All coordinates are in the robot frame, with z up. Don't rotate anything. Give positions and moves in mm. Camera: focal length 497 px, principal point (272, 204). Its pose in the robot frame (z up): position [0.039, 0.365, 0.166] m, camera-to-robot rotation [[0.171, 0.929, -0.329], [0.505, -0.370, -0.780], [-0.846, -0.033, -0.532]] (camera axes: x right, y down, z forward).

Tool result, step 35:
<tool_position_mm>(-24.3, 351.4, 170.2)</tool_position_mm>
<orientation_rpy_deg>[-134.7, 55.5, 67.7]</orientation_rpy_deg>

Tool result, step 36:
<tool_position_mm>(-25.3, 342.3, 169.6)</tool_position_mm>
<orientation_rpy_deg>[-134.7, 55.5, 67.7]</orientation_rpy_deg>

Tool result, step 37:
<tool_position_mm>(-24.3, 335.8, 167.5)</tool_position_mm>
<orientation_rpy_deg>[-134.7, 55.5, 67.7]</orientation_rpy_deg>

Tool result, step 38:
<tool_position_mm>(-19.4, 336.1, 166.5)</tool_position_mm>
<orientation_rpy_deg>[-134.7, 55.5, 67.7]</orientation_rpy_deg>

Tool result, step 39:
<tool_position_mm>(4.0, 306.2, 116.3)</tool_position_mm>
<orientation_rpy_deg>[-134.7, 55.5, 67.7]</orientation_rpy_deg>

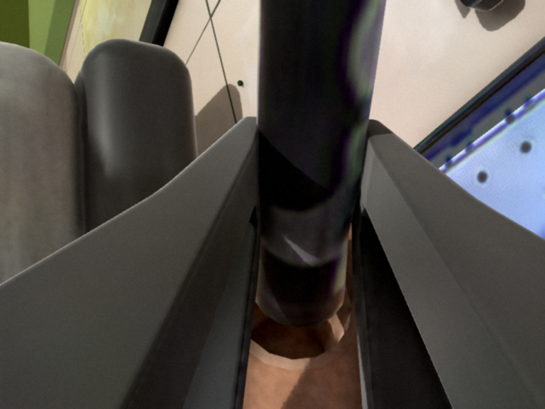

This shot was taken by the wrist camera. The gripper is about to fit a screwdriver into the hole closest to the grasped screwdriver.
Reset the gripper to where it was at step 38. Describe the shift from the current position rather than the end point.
(-23.4, 29.9, 50.2)
